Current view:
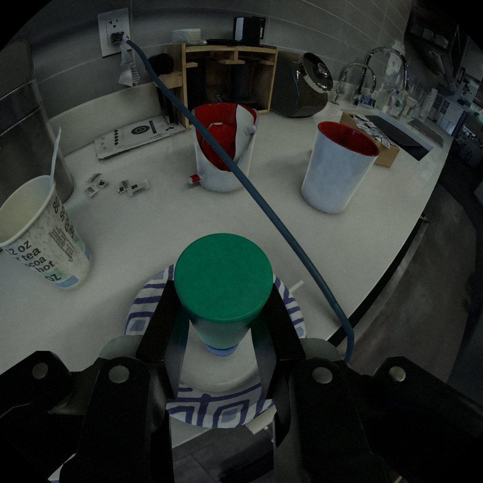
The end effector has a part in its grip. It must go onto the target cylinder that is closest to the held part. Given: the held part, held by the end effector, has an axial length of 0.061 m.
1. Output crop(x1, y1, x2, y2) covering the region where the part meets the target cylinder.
crop(150, 240, 290, 380)
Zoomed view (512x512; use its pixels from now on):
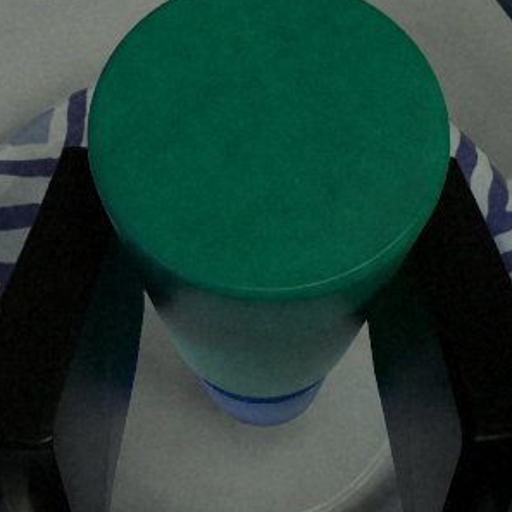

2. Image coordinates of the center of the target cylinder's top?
(261, 323)

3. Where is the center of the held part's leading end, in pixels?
(261, 304)

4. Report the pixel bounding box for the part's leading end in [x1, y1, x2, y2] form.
[165, 215, 357, 398]

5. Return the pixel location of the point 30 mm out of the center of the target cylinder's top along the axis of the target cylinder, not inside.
(260, 280)

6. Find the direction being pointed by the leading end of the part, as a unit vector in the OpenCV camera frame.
[-0.10, 0.58, 0.81]

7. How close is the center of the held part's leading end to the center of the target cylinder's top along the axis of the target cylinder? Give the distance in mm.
Unclear from nearly end-on: probably 23 to 38 mm. A look from the side would settle it.

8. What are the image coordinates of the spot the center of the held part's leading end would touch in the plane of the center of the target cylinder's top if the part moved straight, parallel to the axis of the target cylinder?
(262, 337)

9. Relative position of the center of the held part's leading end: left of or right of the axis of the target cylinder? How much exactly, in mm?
0.2 mm right

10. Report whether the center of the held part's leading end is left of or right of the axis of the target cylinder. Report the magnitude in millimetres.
0.2 mm right

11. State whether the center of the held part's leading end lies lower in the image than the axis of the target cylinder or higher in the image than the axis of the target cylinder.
Lower

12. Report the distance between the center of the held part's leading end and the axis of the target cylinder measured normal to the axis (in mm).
2.6
